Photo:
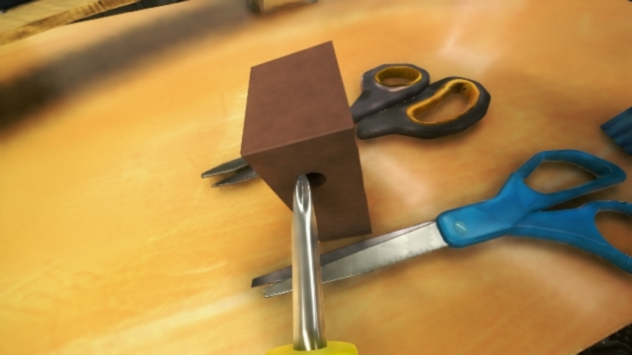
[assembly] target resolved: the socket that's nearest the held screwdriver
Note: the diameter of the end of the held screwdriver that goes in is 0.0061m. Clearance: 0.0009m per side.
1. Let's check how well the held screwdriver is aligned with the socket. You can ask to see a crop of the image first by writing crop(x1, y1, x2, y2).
crop(200, 120, 390, 310)
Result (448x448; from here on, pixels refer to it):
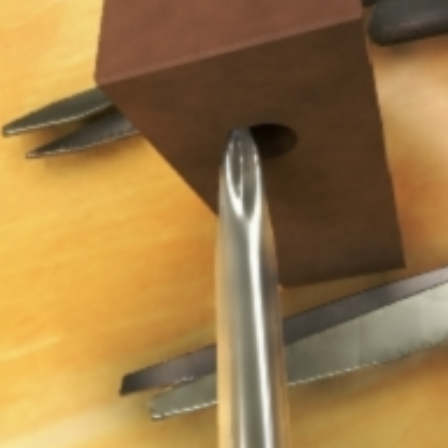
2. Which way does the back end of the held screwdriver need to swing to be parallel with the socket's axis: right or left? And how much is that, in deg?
1° right
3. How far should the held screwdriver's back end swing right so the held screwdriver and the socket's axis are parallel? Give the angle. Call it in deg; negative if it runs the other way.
1
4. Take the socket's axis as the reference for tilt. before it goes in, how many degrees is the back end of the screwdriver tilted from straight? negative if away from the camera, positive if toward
-3°
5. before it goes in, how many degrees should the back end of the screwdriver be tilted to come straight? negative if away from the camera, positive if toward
+3°
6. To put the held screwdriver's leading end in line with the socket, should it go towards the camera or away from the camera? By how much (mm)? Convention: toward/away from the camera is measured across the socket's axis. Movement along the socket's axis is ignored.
4 mm away
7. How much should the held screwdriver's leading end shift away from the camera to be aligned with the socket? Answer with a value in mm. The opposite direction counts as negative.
4
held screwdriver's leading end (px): (240, 133)
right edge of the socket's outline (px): (298, 139)
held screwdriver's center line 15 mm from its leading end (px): (245, 264)
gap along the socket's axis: 1 mm
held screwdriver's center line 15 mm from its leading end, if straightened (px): (248, 261)
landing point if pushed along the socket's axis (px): (239, 126)
